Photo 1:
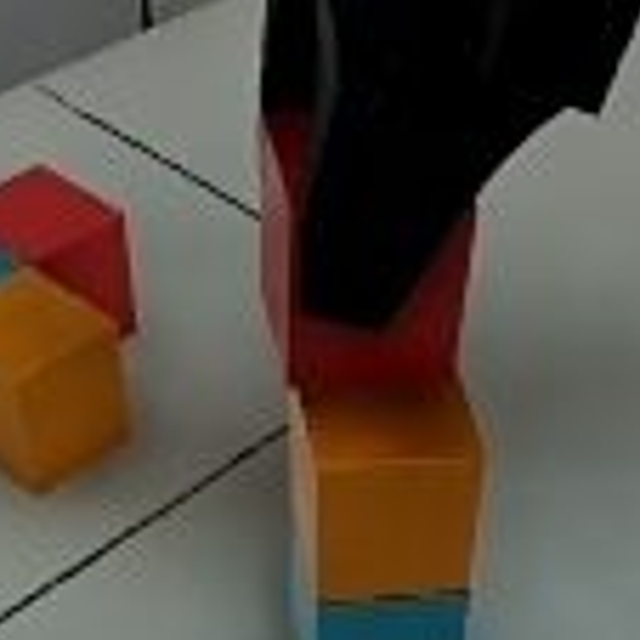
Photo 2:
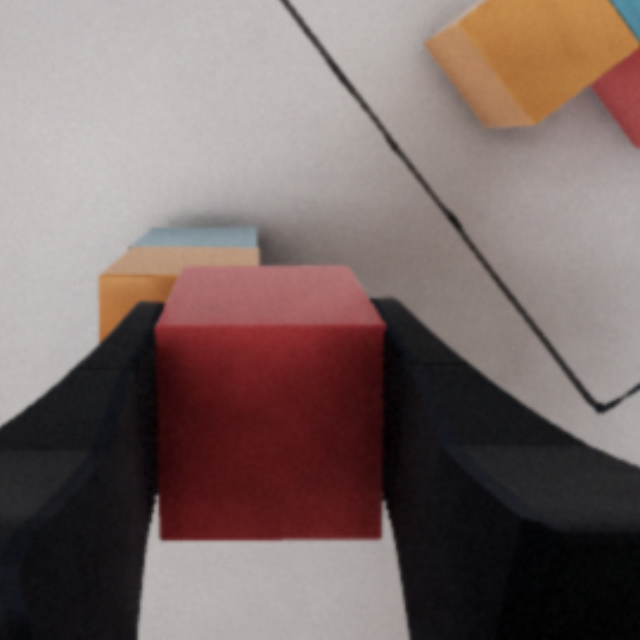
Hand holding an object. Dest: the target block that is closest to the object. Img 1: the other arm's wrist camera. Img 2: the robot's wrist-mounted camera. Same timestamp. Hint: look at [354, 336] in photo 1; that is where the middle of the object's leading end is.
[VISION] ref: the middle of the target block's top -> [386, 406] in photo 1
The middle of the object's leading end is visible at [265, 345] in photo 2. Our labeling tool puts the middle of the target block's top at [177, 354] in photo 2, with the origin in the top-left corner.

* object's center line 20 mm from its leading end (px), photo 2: [268, 384]

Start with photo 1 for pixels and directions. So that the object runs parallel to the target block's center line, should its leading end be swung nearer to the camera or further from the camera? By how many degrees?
1.5° further
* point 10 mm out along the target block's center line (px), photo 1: [388, 366]
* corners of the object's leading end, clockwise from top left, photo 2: [181, 265], [349, 264], [346, 423], [184, 424]

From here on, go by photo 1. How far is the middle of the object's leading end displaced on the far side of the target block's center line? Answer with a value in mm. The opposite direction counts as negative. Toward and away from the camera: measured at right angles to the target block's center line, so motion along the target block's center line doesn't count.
20.7
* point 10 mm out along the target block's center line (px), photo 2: [171, 370]

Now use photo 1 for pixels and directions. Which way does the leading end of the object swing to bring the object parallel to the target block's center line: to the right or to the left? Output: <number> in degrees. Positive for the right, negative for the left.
2.5
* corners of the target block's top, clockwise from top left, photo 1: [288, 359], [451, 347], [488, 454], [315, 468]
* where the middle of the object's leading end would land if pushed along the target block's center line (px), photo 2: [265, 340]

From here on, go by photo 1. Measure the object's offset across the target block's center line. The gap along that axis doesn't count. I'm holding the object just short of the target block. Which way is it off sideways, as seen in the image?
Left.

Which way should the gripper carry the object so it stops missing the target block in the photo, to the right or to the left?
It should carry it to the right.
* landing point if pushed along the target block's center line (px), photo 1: [354, 350]

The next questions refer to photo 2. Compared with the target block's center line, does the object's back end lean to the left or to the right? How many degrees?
1.5° right

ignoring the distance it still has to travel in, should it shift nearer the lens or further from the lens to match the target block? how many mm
further from the lens, 7.6 mm

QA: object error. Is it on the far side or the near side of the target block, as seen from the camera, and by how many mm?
Near side, 7.6 mm
